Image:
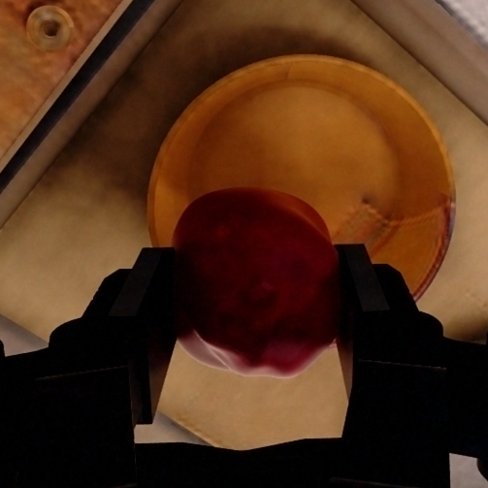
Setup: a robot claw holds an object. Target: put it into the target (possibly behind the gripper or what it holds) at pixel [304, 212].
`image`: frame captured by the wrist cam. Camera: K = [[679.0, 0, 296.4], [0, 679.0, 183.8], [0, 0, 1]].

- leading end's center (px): (249, 260)
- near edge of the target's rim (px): (272, 65)
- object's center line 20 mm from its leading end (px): (259, 290)
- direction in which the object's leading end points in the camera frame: [-0.18, -0.24, 0.96]
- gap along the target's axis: 0.76 cm
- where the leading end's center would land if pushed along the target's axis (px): (249, 250)
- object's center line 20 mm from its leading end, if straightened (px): (252, 290)
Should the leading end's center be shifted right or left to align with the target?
right
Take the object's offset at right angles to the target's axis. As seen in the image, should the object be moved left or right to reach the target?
Right
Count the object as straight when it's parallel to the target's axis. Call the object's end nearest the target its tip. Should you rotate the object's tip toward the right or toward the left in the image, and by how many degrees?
Toward the right, 5°
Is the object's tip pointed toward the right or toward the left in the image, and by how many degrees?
Toward the left, 5°
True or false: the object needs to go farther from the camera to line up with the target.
False
